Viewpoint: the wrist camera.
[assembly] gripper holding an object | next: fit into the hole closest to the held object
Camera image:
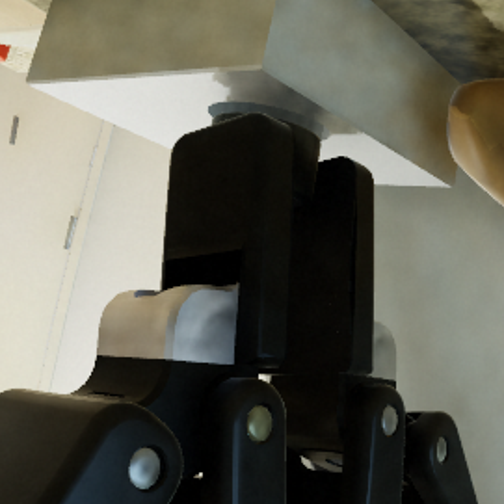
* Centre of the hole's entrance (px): (268, 123)
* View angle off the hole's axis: 75 deg
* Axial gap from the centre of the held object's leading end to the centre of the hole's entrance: 3 mm
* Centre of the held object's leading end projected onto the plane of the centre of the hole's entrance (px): (270, 112)
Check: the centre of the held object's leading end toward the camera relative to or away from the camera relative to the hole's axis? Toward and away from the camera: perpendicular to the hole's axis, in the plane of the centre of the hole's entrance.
Toward
